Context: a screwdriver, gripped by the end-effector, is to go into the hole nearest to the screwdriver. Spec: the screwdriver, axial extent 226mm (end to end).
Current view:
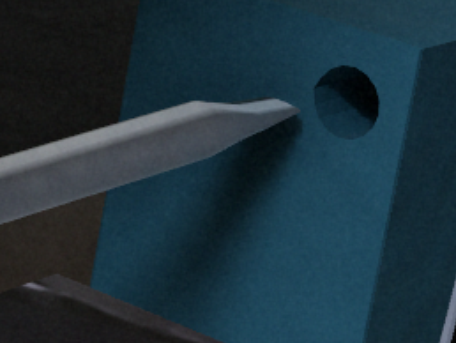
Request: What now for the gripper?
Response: Move the screwdriver 1.9 mm toward the bottom of the picture and 7.7 mm nearer to the camera. Then slide it straight in.
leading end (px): x=282, y=104
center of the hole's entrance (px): x=345, y=102
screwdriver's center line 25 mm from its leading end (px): x=183, y=131
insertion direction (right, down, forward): [0.50, -0.17, 0.85]
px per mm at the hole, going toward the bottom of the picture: 7.5
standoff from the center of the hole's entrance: 3.1 mm
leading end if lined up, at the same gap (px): x=334, y=105
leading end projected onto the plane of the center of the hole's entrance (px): x=294, y=101
